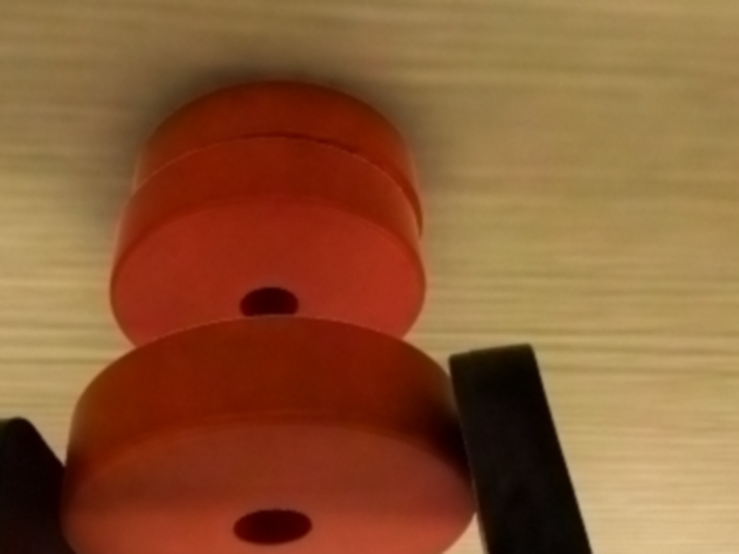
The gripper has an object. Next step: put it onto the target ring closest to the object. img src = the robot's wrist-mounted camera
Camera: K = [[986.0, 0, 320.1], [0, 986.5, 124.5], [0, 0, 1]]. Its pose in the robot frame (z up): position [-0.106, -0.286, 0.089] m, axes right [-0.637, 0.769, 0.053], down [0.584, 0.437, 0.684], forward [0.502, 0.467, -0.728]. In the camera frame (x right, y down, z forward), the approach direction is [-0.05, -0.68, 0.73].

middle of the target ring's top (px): [269, 306]
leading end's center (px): [268, 425]
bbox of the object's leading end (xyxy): [71, 310, 461, 513]
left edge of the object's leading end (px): [72, 434]
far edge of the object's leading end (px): [270, 513]
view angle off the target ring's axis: 54 degrees
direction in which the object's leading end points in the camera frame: [-0.06, -0.69, 0.72]
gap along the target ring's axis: 20.6 mm
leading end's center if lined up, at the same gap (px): [272, 473]
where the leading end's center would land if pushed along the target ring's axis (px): [266, 254]
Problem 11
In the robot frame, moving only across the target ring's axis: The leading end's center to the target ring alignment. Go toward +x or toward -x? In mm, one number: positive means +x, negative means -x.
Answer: 7.1
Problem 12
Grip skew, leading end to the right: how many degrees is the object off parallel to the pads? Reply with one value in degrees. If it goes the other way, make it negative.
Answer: 0
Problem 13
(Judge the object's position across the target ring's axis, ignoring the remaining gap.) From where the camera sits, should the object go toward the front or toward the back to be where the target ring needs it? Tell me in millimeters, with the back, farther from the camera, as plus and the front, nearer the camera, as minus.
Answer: +9.3 mm
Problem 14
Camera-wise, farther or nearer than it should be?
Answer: Nearer
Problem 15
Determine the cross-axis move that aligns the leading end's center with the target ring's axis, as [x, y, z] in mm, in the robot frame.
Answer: [7.1, 6.0, 0.0]
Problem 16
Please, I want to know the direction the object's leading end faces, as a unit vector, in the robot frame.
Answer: [0.00, -0.01, -1.00]
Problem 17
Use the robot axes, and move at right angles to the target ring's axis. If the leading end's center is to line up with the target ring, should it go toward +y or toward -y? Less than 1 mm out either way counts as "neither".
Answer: +y
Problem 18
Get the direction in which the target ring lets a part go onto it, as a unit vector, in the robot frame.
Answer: [0.00, 0.00, -1.00]
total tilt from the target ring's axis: 1 degree
